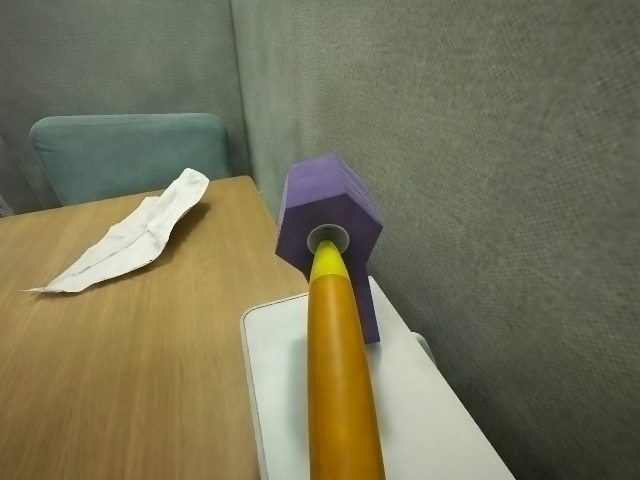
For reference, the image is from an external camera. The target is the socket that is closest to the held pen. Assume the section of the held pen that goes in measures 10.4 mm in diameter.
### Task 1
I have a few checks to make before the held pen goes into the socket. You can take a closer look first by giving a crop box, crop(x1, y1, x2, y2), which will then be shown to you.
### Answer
crop(260, 220, 410, 370)
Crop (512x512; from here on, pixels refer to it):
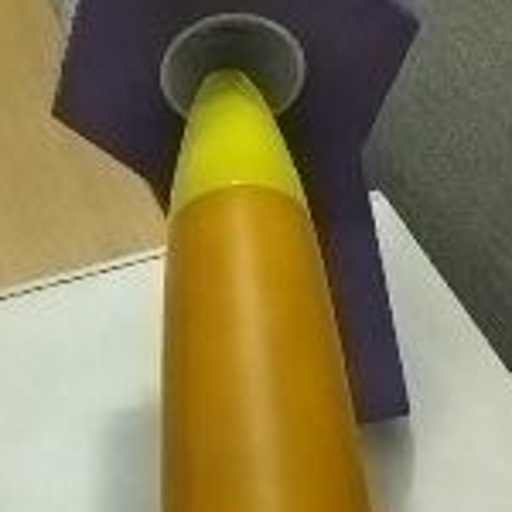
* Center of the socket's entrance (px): (232, 74)
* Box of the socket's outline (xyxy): [167, 19, 297, 124]
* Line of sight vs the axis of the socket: 37 deg
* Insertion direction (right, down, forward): [-0.05, -0.59, 0.81]
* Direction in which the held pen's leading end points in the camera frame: [-0.05, -0.66, 0.75]
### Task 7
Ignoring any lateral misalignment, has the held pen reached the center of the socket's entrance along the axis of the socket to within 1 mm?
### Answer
Yes
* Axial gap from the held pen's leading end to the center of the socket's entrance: 1 mm
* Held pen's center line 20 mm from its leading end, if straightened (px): (247, 259)
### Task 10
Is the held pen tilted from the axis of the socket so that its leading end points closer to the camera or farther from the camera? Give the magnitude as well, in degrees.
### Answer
5 deg closer
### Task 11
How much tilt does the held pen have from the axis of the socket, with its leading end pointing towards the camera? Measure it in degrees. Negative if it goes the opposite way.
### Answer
5
